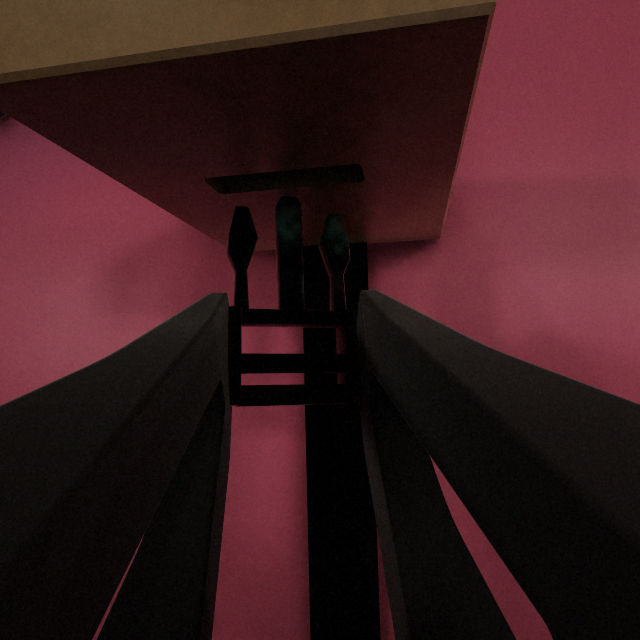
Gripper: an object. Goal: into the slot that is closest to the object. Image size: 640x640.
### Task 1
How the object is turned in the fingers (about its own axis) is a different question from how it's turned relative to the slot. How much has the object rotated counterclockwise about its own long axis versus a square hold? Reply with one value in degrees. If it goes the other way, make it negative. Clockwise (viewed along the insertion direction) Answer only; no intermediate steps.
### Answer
-12

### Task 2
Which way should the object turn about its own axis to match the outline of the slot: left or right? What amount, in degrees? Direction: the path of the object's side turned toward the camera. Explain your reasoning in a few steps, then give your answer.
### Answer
Across its leading end, its midline runs from [276, 198] to [299, 200]
Matched to the slot, that would run from [276, 201] to [299, 198]
So it's rolled about 26° right
=> left, 26 deg

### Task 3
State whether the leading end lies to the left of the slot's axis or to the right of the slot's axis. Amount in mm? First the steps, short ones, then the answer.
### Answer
Leading end at [288, 199], slot at [285, 180]
Gap along the axis ≈ 1.0 mm
Pushed straight in, it lands at [288, 194]
Its miss has a component of 2.6 px right
Scale that way ≈ 5.9 px/mm
Offset = 2.6 / 5.9 = 0.4 mm
=> right, 0.4 mm

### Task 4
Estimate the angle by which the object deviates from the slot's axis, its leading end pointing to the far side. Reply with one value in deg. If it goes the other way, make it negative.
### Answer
7

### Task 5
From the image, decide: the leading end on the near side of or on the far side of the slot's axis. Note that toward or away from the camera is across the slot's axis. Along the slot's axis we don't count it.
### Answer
far side

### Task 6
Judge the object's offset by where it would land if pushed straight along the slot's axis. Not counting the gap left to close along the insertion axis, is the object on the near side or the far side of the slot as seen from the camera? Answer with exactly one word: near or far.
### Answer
far

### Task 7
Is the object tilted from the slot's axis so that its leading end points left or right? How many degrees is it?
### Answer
0 deg

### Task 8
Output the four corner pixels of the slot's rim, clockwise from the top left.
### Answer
[201, 178], [360, 163], [365, 181], [220, 194]

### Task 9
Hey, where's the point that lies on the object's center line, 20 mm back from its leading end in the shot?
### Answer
[290, 310]

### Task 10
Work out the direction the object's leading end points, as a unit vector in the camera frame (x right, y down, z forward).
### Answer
[-0.04, -0.98, 0.20]
